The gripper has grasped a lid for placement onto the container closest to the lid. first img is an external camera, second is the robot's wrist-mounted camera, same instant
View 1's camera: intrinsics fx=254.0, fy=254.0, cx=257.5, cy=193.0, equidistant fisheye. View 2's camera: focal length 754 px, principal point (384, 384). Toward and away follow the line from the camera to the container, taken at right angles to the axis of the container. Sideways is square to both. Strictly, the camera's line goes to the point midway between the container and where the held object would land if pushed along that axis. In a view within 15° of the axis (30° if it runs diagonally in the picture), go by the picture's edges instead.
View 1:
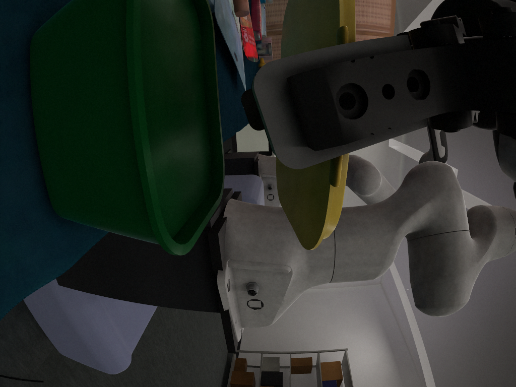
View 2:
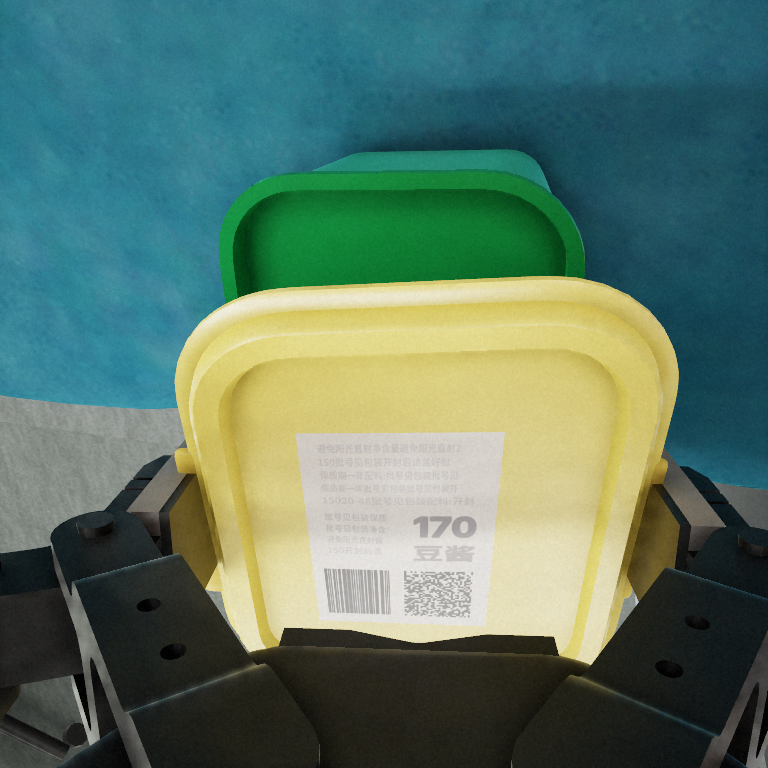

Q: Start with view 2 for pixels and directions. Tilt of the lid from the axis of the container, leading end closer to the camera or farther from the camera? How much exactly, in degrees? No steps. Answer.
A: closer, 2°
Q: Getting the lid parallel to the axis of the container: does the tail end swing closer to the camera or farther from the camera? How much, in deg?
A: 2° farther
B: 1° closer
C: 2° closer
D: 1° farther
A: C
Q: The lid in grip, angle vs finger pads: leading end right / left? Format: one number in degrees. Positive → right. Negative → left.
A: 0
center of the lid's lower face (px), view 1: (296, 97)
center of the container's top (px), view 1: (193, 94)
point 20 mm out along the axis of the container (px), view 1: (253, 88)
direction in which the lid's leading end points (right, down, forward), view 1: [-1.00, 0.00, -0.10]
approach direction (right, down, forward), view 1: [-0.99, 0.03, 0.10]
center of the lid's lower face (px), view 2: (417, 516)
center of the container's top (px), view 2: (394, 389)
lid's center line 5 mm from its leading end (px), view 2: (416, 538)
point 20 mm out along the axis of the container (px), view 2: (372, 444)
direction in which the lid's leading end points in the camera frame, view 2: [0.05, -0.61, 0.79]
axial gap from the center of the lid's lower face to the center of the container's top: 34.4 mm
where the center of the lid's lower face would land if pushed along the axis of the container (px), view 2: (447, 407)
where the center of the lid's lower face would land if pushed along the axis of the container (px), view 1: (204, 103)
